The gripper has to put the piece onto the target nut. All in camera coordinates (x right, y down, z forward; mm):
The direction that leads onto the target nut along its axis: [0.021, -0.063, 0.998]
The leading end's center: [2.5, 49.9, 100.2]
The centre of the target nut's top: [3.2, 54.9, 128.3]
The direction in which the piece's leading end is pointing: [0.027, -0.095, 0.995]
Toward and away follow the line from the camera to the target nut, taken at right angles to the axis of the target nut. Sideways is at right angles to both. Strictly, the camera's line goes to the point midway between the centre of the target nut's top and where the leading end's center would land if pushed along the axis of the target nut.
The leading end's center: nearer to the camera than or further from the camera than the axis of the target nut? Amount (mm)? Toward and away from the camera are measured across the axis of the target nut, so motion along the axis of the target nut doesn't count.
6.7 mm nearer

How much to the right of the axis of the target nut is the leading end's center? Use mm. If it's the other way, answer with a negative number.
-0.1

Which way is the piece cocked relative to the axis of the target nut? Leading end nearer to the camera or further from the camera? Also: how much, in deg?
1.9 degrees nearer
